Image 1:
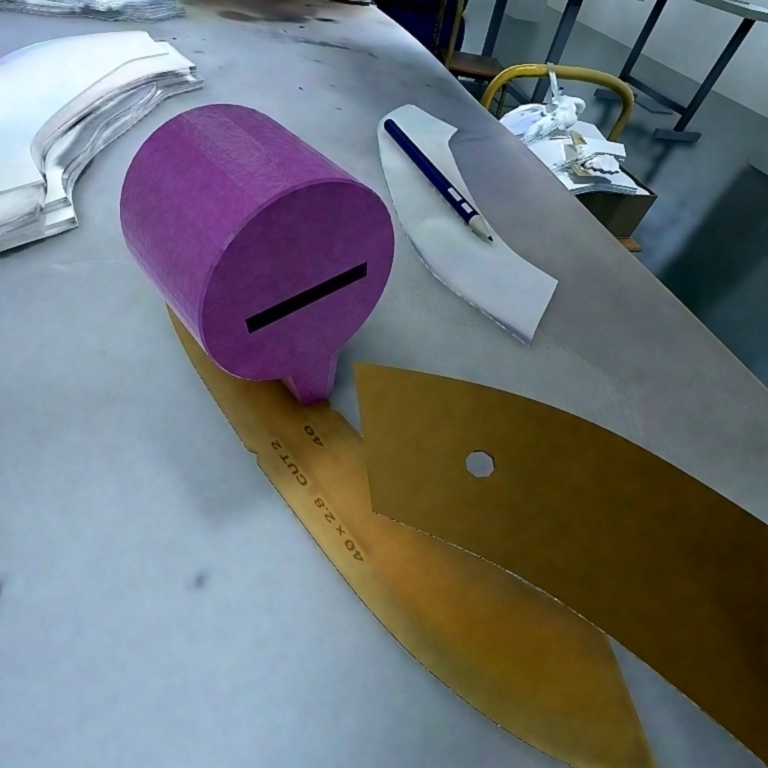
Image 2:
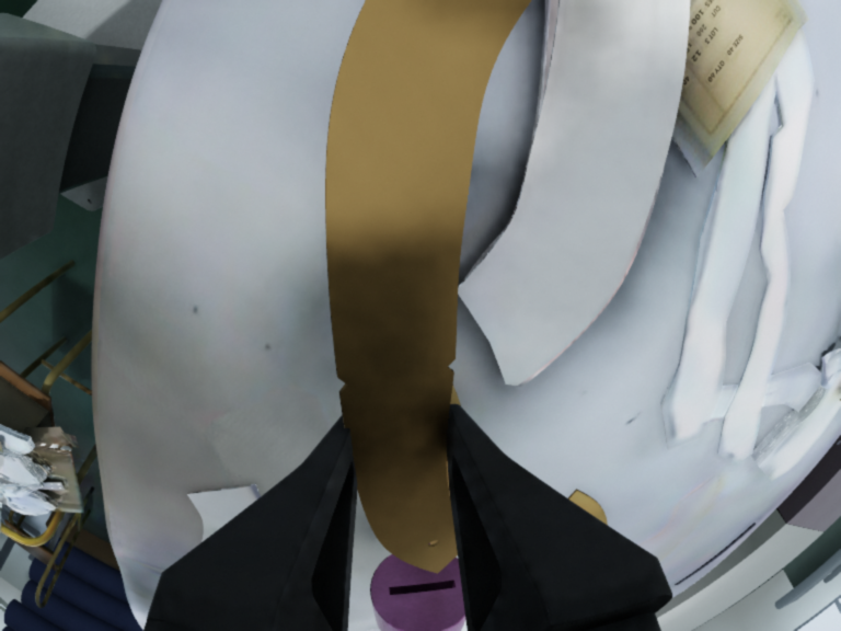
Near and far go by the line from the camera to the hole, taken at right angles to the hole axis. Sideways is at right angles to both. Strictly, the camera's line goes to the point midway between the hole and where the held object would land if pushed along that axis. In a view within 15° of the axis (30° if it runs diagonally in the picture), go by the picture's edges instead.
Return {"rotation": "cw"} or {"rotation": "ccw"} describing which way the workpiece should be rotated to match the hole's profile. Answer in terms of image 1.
{"rotation": "cw"}
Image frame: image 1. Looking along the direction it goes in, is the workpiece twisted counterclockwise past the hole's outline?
Yes.
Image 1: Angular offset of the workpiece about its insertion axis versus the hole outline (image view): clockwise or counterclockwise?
counterclockwise
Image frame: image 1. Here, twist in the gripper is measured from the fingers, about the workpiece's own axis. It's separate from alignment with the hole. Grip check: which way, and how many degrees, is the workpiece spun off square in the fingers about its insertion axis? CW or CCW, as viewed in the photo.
CCW 17°
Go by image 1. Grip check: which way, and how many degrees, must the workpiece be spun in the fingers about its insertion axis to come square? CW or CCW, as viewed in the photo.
CW 17°
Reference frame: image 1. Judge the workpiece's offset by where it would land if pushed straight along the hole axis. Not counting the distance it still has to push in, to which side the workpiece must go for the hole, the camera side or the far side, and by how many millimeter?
To the far side, 4.6 mm.
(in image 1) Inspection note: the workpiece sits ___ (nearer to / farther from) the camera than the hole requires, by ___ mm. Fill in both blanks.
Nearer to, 4.6 mm
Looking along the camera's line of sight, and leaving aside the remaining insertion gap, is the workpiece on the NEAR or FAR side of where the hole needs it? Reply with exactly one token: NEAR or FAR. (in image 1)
NEAR
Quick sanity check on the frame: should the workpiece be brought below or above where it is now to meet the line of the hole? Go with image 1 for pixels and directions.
Above
